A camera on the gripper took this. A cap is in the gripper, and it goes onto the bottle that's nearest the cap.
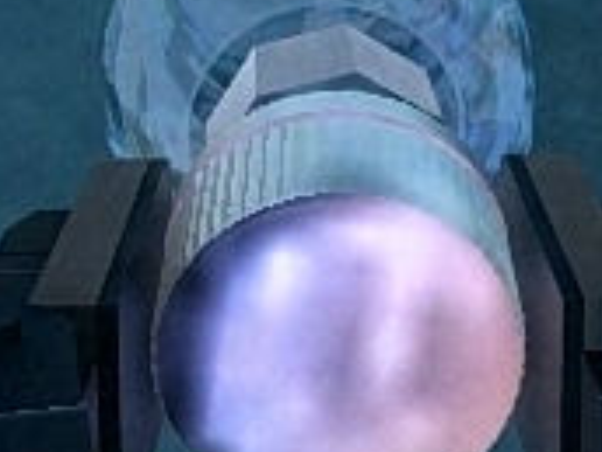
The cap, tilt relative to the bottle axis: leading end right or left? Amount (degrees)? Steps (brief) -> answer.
Leading end at (337, 248)
20 mm back along its center line: (338, 363)
If it were straight, that would be at (351, 350)
The difference has a component of 14.6 px left
At about 12.07 px/mm, that's 14.6 / 12.07 = 1.2 mm
Its tail end leans asin(1.2 / 20) = 3° that way, so its leading end points right
=> right, 3 deg

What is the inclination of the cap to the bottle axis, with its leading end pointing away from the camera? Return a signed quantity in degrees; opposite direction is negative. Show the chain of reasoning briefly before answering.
If it were straight, the cap would be seen about 25° from end-on
It's seen about 28° from end-on
Its tail end leans 28 - 25 = 3° away from the camera, so its leading end points toward the camera
=> -3

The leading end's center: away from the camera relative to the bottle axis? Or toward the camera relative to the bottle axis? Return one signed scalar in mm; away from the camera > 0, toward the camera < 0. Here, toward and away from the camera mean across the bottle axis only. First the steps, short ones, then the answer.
Leading end at (337, 248), bottle at (335, 198)
Gap along the axis ≈ 9.9 mm
Pushed straight on, it lands at (331, 206)
Its miss has a component of 7.5 px away from the camera
Scale that way ≈ 9.28 px/mm
Offset = 7.5 / 9.28 = 0.8 mm
=> 0.8
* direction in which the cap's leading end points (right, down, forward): [-0.02, -0.24, 0.97]
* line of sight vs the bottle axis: 23 deg
